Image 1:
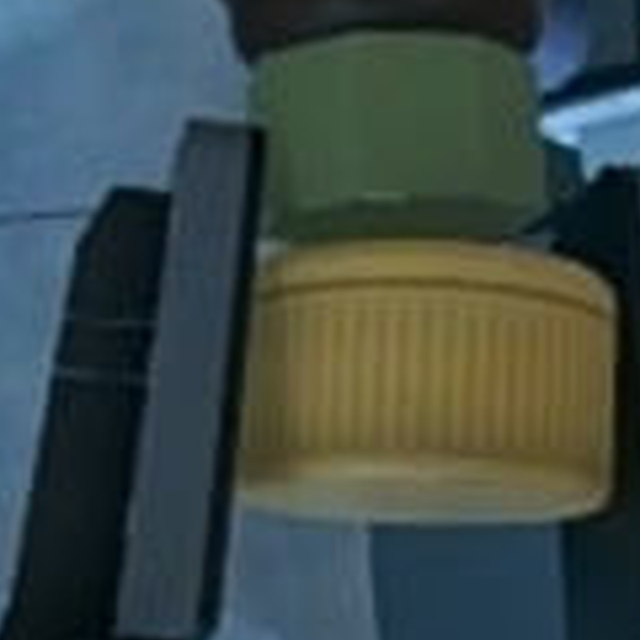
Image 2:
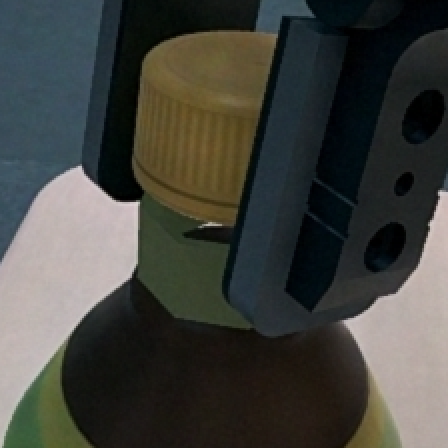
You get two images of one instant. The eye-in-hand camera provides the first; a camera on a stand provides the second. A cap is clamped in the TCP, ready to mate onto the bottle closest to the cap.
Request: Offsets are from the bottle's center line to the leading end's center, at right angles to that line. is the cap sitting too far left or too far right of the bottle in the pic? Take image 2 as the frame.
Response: too far right

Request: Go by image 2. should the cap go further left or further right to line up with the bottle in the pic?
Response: further left

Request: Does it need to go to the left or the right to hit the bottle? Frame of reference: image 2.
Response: left

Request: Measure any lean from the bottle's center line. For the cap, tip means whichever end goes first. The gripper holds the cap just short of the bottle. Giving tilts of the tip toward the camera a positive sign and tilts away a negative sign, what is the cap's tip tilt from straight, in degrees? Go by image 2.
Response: +7°

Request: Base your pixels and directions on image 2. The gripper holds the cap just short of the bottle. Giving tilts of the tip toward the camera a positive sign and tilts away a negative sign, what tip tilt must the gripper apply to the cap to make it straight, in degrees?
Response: -7°

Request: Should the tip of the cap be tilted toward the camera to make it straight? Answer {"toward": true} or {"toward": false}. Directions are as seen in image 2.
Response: {"toward": false}

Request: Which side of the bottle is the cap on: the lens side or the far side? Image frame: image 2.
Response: the lens side

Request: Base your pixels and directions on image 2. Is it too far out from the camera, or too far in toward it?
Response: Too far in toward the camera, 1.5 mm.
